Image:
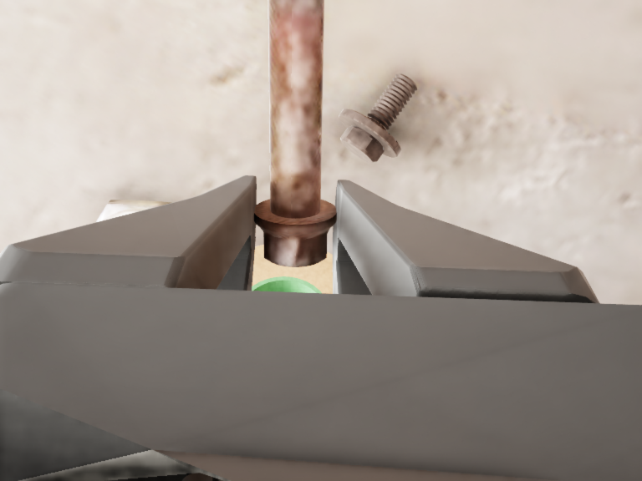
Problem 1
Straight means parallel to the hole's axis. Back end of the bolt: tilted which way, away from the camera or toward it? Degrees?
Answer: Away from the camera, 31°

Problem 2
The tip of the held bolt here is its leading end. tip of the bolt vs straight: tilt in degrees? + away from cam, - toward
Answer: -31°

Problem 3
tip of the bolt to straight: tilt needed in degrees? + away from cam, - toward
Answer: +31°

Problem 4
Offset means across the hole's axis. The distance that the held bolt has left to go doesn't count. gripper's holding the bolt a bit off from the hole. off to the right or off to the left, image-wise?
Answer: to the right

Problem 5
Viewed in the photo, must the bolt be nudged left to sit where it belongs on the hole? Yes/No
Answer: Yes

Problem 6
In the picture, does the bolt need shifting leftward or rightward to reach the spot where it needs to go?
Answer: It needs shifting leftward.

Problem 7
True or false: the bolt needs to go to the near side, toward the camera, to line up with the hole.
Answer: False

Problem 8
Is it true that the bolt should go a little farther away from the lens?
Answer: Yes

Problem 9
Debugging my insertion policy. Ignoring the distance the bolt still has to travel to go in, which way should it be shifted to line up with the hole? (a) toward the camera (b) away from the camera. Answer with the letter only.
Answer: b
